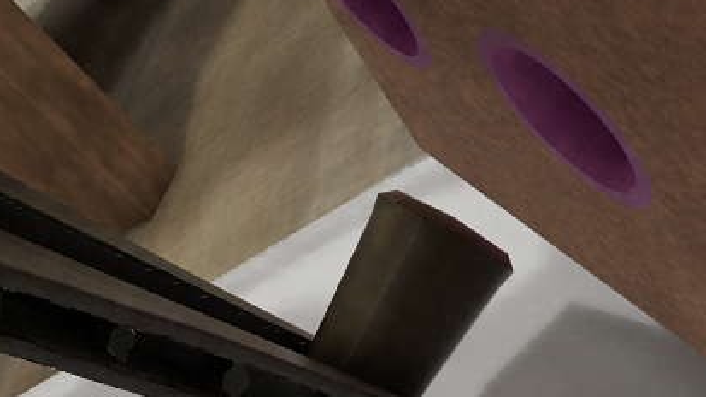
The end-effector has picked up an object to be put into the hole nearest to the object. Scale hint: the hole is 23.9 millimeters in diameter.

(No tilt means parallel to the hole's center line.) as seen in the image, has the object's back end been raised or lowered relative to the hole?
it's been lowered.
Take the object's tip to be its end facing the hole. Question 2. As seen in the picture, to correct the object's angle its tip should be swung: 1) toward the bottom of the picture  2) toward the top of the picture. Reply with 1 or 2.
1
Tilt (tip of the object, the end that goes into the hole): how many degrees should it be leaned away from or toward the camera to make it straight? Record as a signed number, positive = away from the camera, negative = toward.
8°
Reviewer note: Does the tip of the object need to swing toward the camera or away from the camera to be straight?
The tip needs to swing 8° away from the camera.
